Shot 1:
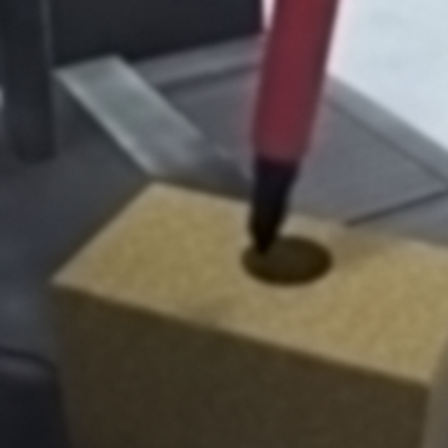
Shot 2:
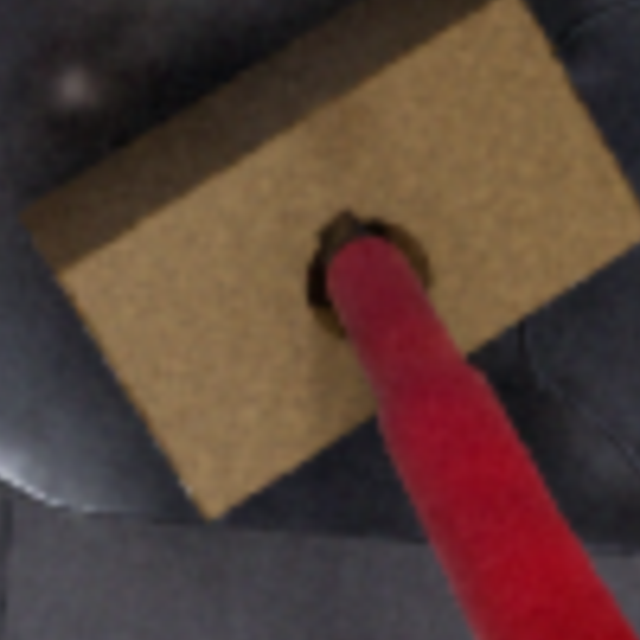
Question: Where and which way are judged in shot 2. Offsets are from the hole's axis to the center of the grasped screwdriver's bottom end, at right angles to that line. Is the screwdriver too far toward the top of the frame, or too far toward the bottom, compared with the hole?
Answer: Too far toward the top
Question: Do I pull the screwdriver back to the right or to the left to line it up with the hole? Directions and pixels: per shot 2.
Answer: right
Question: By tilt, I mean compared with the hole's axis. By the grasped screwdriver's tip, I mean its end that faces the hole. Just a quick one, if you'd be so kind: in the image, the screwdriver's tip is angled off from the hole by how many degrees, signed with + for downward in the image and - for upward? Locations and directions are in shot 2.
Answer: -8°
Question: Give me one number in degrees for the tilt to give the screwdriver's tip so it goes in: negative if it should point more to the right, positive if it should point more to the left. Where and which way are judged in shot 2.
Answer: +4°
